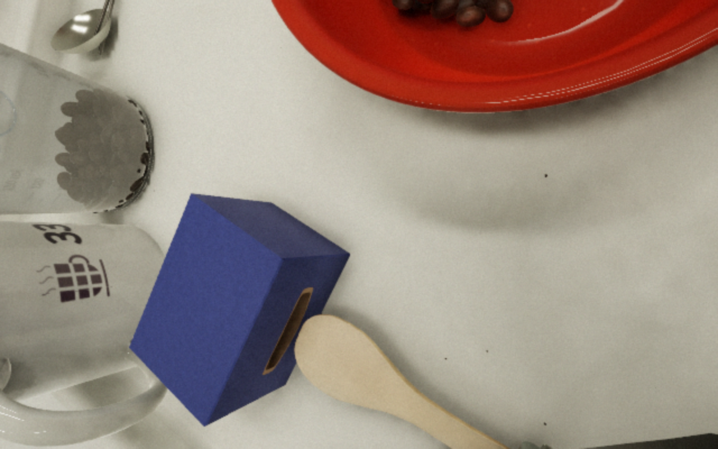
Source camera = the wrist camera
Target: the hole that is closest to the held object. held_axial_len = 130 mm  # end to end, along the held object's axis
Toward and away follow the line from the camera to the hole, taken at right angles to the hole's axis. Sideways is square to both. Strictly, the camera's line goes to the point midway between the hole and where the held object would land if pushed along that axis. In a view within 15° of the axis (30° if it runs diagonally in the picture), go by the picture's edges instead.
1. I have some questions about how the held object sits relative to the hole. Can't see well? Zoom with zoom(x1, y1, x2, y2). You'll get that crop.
zoom(250, 159, 540, 449)
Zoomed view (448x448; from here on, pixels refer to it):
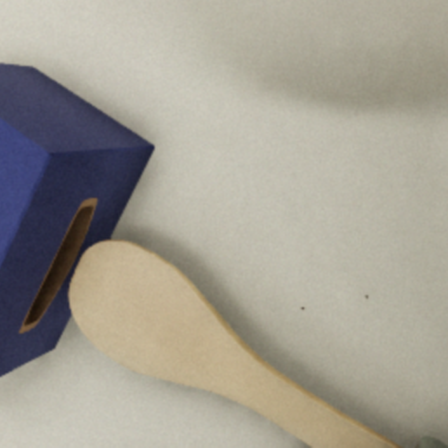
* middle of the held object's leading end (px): (76, 267)
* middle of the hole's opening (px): (61, 265)
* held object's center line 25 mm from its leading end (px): (157, 320)
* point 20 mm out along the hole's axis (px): (121, 313)
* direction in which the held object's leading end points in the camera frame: [-0.84, -0.43, 0.33]
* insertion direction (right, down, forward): [-0.78, -0.48, 0.40]
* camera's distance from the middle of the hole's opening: 17.2 cm
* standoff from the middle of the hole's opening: 2 mm
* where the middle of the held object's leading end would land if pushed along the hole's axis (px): (71, 263)
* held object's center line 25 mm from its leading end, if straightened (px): (151, 327)

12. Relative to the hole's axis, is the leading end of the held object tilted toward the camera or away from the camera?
toward

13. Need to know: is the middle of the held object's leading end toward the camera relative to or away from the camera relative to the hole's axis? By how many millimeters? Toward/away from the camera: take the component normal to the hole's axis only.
away, 4 mm

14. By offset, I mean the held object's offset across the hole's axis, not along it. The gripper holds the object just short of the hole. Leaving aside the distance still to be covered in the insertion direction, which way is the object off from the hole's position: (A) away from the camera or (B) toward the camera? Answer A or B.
A

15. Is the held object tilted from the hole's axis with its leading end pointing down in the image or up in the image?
down

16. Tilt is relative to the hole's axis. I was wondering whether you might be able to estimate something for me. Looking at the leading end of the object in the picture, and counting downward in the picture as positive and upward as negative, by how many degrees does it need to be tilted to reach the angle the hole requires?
-5°
